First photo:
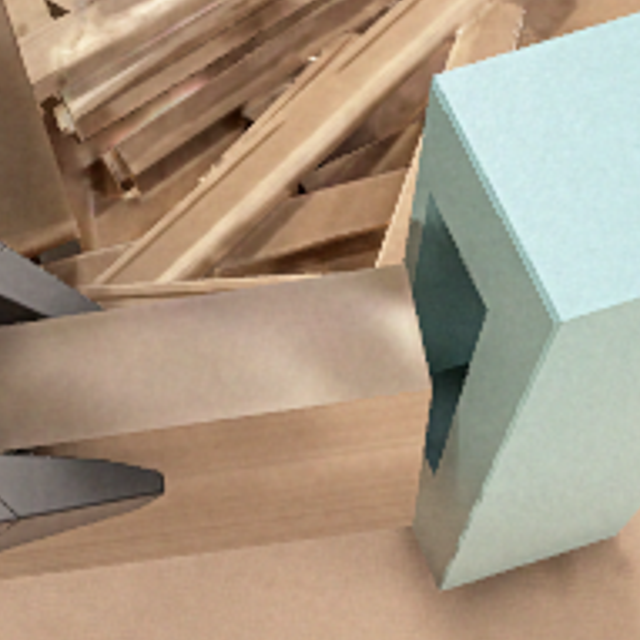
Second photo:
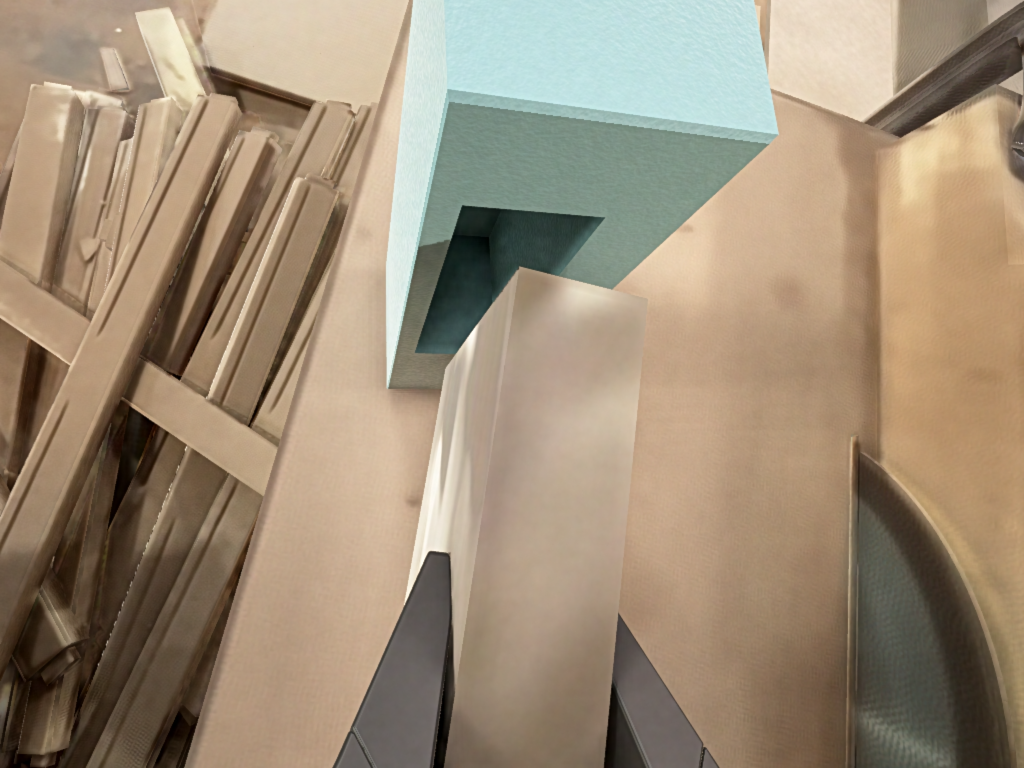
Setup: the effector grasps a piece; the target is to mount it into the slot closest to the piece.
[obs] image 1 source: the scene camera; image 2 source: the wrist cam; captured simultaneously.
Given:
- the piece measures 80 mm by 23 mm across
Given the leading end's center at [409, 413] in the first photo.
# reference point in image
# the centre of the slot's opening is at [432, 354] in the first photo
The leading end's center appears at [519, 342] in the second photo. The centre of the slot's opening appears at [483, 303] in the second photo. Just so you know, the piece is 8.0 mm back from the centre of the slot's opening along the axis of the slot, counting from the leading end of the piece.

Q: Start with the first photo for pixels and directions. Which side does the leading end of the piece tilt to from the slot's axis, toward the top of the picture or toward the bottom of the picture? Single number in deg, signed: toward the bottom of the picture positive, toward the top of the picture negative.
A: 9

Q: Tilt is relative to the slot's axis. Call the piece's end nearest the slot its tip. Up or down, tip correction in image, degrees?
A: Up 9°

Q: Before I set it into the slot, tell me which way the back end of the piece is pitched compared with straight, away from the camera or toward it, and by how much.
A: Away from the camera by 7°

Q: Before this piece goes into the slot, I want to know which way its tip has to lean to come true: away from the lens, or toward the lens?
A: Away from the lens

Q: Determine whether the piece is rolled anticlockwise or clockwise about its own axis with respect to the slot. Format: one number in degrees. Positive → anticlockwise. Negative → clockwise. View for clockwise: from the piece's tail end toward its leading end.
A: -1

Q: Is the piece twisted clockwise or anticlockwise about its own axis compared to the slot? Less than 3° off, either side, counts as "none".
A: none
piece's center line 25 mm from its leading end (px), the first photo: [281, 431]
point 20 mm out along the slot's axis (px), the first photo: [335, 385]
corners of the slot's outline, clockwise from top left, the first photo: [429, 190], [487, 309], [434, 477], [395, 385]
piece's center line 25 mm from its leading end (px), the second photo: [504, 449]
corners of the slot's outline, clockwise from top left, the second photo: [462, 205], [605, 217], [495, 354], [414, 353]
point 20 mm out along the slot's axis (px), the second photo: [488, 390]
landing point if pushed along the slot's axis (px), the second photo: [517, 310]
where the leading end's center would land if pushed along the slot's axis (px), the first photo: [448, 400]

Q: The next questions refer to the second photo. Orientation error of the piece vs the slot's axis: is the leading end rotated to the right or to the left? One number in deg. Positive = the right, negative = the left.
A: 11

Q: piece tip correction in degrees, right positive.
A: -11
